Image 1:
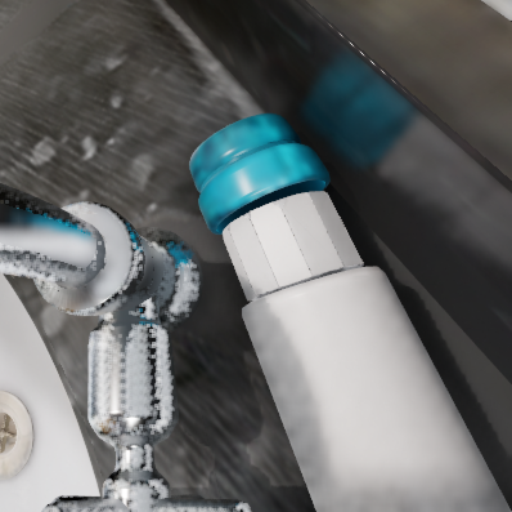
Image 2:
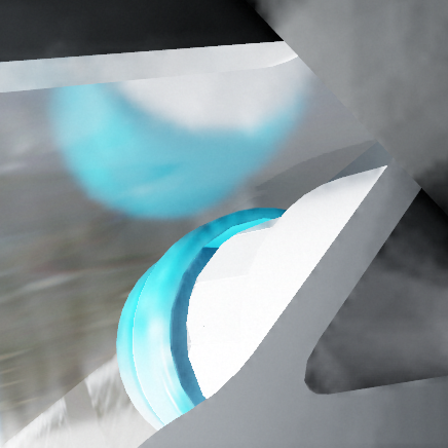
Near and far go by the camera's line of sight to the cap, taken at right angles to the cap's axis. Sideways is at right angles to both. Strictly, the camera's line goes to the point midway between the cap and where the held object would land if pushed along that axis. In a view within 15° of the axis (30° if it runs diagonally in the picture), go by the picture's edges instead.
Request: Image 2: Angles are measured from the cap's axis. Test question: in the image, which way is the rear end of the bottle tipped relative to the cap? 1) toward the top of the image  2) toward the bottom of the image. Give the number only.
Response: 2
